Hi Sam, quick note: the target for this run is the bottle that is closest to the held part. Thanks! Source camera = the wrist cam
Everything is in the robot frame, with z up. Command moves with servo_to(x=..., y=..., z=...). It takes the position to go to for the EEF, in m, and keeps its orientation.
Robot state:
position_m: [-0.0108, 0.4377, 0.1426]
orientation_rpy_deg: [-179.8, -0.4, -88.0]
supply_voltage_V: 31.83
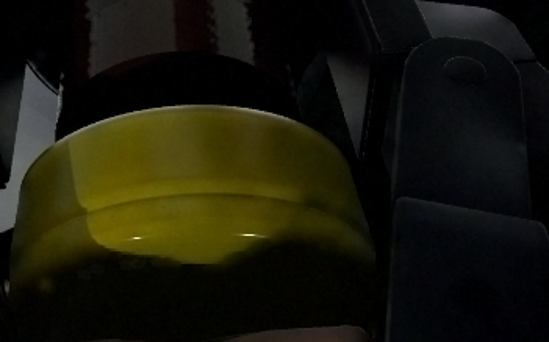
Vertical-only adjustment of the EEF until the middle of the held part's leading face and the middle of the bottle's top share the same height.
servo_to(x=-0.0108, y=0.4377, z=0.1326)

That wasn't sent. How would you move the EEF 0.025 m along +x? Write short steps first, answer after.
Now at [-0.0108, 0.4377, 0.1426]
Move by [0.0250, 0.0000, 0.0000]
x: -0.0108 + 0.0250 = 0.0142
y: 0.4377 + 0.0000 = 0.4377
z: 0.1426 + 0.0000 = 0.1426
Answer: servo_to(x=0.0142, y=0.4377, z=0.1426)
